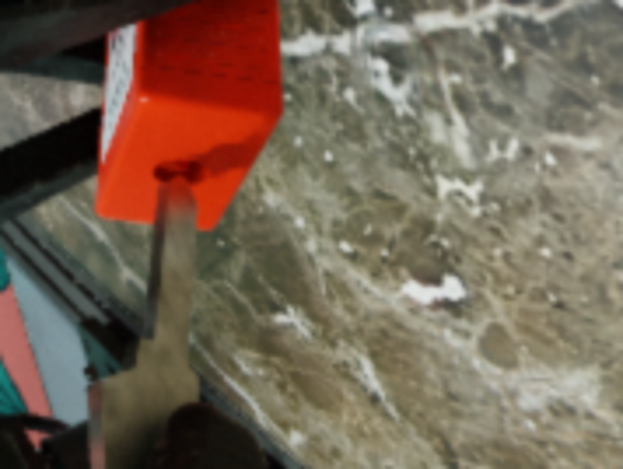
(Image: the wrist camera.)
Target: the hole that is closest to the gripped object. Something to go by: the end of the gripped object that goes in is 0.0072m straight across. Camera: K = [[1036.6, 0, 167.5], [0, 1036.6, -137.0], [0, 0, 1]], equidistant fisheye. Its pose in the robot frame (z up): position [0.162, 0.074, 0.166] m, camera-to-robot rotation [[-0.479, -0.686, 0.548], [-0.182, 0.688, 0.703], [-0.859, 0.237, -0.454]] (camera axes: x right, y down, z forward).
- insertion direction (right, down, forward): [0.03, -0.71, 0.71]
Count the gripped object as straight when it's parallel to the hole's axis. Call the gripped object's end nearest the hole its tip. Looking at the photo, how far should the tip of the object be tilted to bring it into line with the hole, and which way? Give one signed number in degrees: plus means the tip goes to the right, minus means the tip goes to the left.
-3°
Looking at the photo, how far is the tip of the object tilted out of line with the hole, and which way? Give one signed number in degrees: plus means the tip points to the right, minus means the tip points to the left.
3°
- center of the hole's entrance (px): x=181, y=173
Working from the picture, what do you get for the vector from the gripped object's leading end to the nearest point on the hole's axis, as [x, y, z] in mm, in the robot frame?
[-0.1, 0.4, -0.2]
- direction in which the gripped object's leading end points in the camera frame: [0.07, -0.56, 0.82]
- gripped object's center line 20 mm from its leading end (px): x=169, y=297
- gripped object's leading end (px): x=179, y=181
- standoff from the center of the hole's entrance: 1.6 mm
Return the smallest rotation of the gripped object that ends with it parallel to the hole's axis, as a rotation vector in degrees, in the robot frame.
[-5, -5, -8]
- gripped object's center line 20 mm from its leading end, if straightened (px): x=176, y=309
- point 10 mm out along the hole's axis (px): x=179, y=234
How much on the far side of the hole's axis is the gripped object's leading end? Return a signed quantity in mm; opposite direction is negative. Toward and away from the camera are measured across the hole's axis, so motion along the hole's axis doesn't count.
-0.4
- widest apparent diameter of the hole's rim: 57 px
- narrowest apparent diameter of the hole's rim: 26 px
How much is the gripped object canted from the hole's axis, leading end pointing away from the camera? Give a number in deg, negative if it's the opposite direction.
10
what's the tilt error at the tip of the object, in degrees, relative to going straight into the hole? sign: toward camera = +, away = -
-10°
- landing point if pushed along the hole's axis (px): x=179, y=171
